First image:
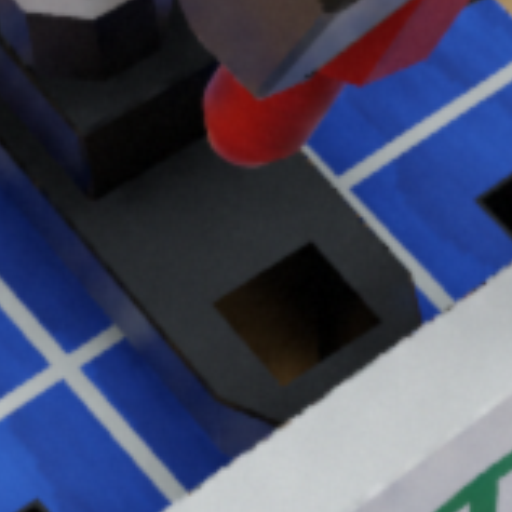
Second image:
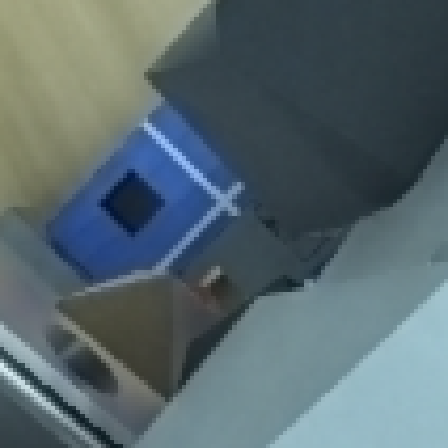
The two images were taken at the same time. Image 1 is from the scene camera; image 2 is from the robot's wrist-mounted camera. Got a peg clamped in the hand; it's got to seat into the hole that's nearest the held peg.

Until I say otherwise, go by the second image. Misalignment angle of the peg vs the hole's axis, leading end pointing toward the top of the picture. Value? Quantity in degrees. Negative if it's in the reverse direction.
21

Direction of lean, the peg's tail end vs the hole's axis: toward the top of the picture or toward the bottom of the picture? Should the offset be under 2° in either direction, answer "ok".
down

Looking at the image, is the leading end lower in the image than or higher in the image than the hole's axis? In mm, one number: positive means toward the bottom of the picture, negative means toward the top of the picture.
-2.5
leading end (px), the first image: (241,137)
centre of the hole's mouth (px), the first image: (297,312)
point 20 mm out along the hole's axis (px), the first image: (285,145)
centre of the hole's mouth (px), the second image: (216,300)
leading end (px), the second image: (196,296)
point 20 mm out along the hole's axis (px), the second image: (196,313)
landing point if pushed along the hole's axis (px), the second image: (217,284)
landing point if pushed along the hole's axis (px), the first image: (257,308)
